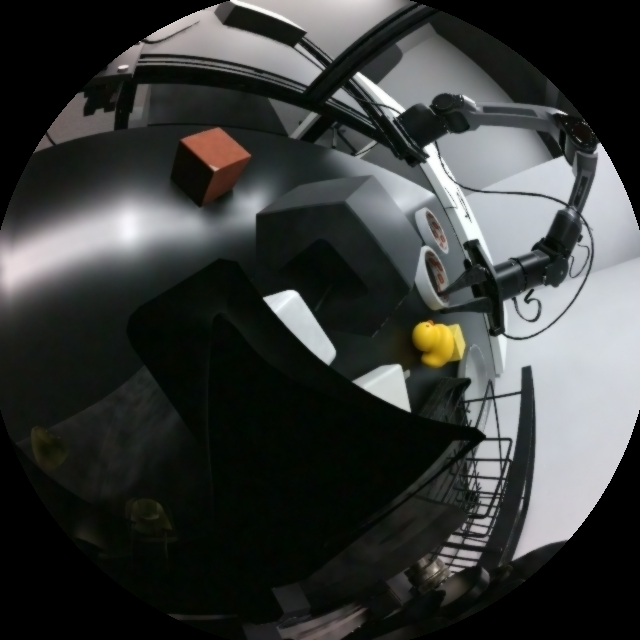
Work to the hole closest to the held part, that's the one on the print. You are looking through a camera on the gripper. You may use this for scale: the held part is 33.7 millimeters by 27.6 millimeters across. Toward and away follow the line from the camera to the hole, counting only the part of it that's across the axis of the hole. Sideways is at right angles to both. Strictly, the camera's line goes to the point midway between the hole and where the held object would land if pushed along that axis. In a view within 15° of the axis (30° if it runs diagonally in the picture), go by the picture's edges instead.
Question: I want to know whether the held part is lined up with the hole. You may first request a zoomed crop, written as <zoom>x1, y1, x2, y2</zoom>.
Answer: <zoom>240, 190, 420, 370</zoom>
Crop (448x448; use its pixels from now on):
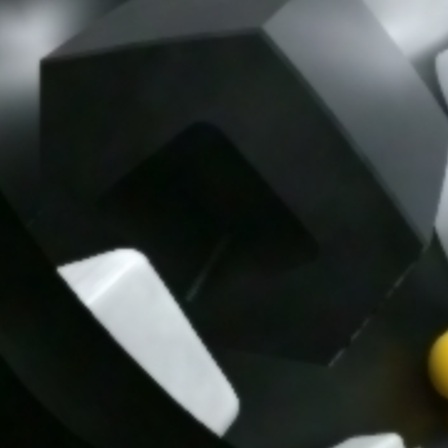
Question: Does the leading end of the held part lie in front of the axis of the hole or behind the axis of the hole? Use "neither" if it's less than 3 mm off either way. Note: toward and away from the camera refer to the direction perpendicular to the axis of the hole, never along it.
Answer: neither
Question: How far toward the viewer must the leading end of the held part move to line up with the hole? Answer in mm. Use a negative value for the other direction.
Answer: 0.4
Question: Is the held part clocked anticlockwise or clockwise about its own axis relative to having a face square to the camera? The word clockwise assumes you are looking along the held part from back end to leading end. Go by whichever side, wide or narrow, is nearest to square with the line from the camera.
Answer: clockwise
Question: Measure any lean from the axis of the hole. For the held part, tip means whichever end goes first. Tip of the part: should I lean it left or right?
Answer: Left.
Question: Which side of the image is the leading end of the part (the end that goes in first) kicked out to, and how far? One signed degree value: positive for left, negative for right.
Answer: -9°
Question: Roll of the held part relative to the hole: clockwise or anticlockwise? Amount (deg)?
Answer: clockwise, 8°
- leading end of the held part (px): (127, 333)
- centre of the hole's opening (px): (198, 226)
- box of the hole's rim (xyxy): [89, 113, 328, 307]
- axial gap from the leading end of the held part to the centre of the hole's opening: 24.3 mm
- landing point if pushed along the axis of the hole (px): (198, 228)
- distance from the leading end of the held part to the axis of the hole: 0.5 mm
